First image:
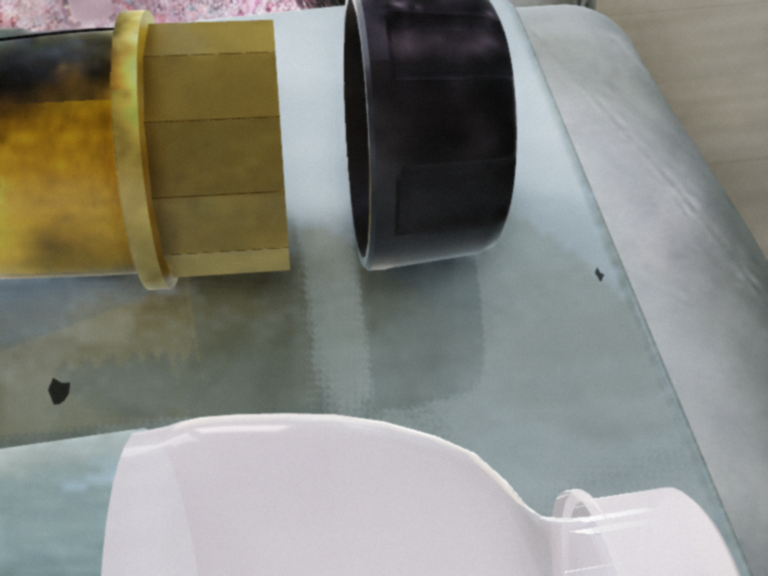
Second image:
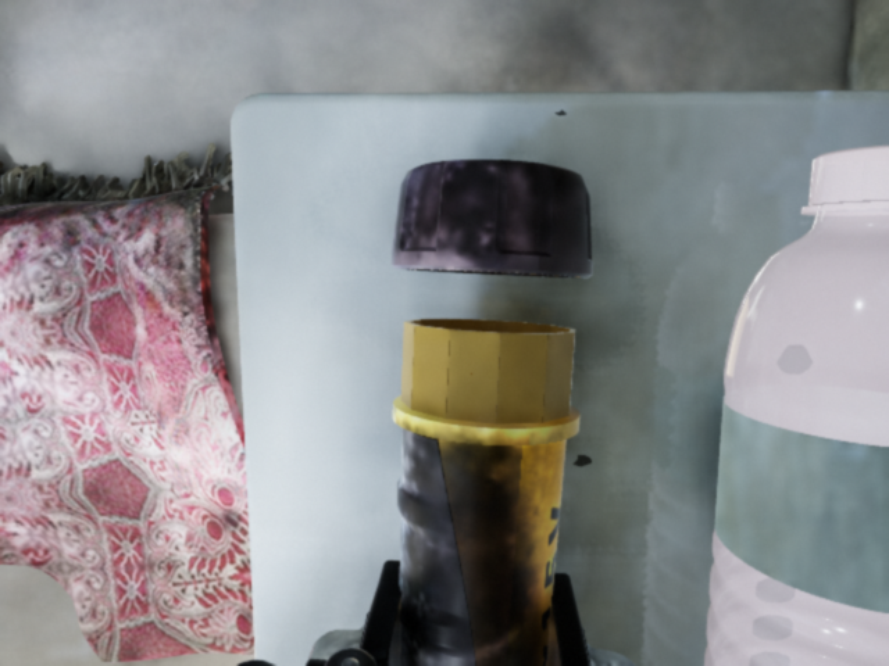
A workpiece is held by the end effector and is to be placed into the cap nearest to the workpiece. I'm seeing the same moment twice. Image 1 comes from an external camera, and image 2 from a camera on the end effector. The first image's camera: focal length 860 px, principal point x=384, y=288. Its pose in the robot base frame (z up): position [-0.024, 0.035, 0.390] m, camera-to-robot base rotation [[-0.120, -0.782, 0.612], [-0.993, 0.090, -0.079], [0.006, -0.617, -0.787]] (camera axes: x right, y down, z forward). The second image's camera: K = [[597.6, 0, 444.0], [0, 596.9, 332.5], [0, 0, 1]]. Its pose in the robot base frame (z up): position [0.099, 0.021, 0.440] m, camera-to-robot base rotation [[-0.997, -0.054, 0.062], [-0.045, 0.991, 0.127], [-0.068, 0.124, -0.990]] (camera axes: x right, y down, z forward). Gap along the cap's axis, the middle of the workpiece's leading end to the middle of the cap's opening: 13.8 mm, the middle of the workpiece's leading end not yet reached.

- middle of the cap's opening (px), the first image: x=355, y=132
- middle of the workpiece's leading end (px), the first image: x=281, y=147
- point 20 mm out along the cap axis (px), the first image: x=247, y=137
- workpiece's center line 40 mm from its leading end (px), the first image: x=60, y=158
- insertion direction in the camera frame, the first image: [0.99, -0.07, 0.11]
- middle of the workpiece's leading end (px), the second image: x=490, y=325
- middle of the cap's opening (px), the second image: x=490, y=273
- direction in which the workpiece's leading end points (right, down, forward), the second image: [0.05, -0.99, -0.09]
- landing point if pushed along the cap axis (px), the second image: x=492, y=273
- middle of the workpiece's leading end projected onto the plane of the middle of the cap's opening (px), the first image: x=355, y=143

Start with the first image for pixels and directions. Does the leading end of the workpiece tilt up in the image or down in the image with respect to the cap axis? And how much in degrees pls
0°

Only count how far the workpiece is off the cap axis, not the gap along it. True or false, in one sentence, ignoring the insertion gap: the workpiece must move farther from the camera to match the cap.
False, it must not move farther from the camera.

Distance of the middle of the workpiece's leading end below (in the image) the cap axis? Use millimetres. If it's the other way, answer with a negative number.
2.1

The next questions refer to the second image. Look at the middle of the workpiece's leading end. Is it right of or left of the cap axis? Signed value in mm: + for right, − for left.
0.7

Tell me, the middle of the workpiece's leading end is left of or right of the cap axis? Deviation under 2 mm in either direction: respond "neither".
neither
